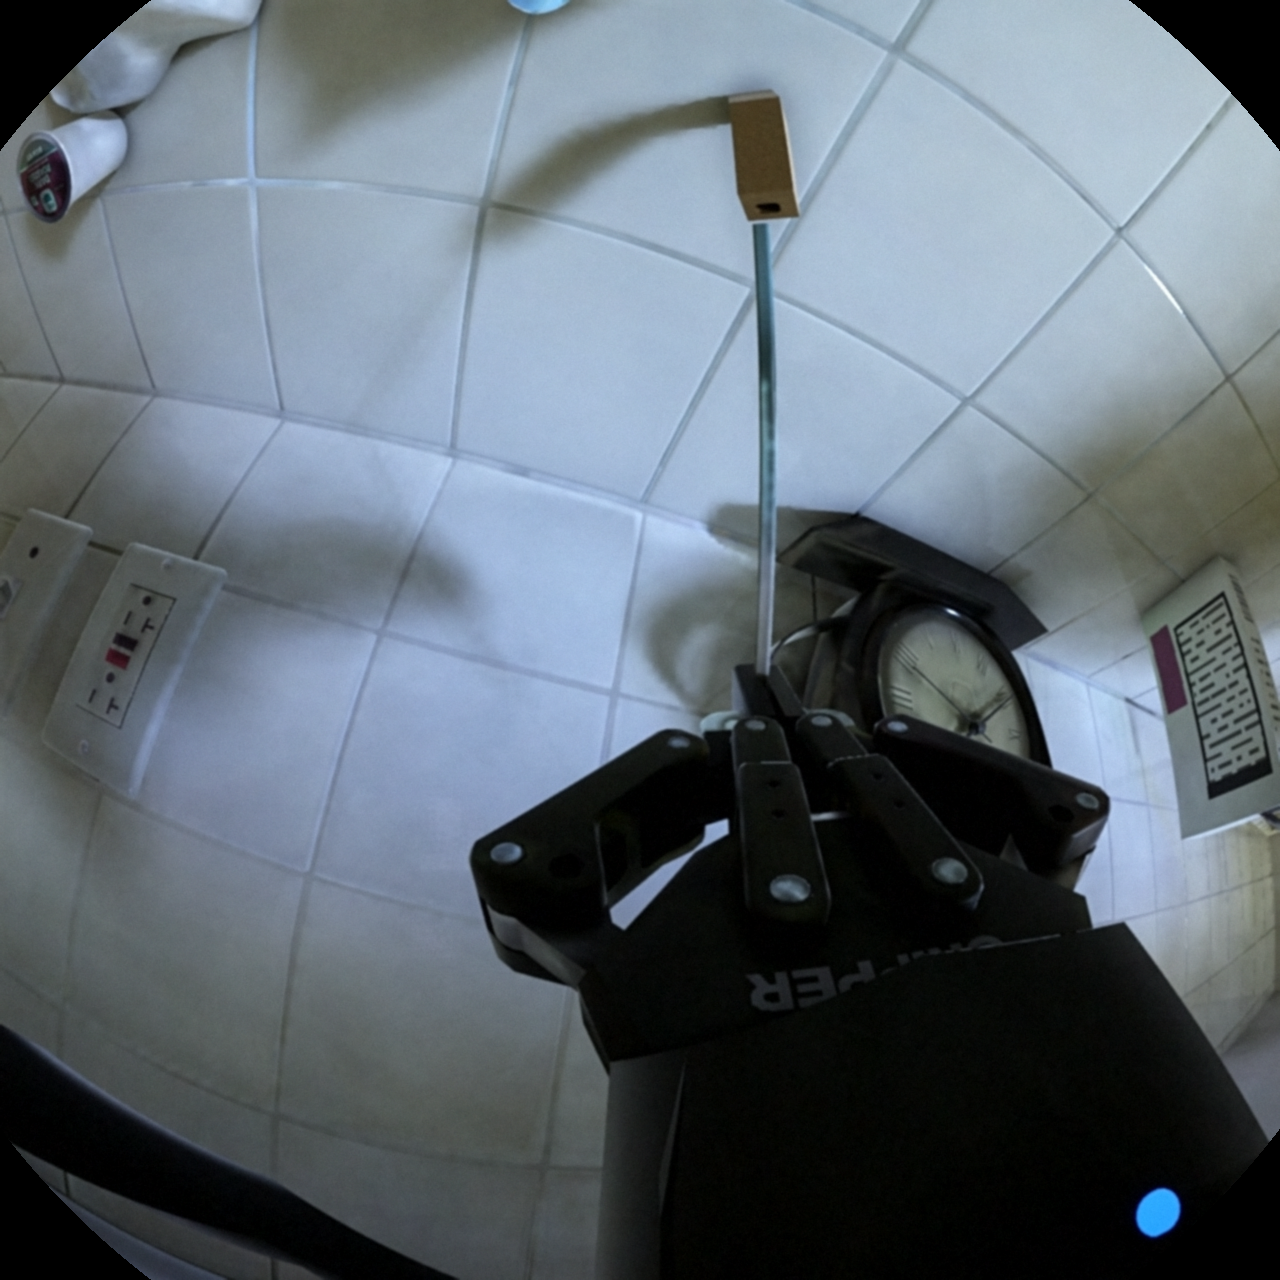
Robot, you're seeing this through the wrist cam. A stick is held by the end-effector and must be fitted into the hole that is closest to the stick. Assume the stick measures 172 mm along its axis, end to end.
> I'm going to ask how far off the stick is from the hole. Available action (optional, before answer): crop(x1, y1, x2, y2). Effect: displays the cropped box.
crop(640, 140, 830, 330)
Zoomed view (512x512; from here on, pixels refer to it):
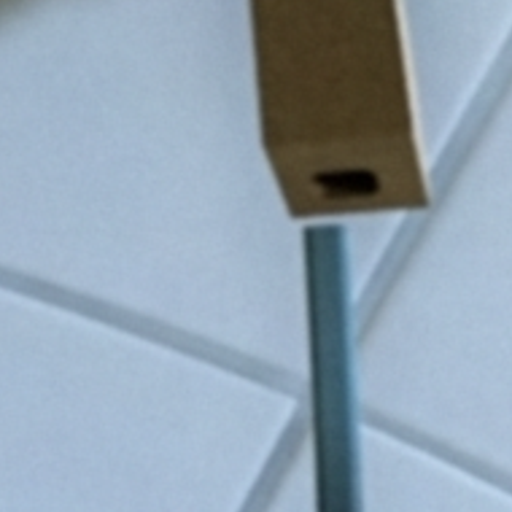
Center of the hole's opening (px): [344, 184]
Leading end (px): [325, 229]
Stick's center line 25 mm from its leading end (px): [338, 462]
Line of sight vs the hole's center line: 54.3°
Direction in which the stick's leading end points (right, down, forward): [-0.03, -0.93, -0.35]
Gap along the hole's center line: 7 mm
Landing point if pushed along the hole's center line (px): [320, 175]
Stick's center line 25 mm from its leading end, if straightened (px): [340, 444]

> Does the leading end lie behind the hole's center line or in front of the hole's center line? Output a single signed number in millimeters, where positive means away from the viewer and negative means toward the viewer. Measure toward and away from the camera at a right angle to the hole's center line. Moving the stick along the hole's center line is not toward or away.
-2

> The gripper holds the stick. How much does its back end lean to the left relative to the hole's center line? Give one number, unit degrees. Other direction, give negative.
1.0

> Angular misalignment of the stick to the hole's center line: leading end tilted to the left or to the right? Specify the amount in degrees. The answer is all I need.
Right, 1.0°

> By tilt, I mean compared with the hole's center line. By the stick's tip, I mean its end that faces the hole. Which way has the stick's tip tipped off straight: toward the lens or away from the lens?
Toward the lens, by 12.2°.
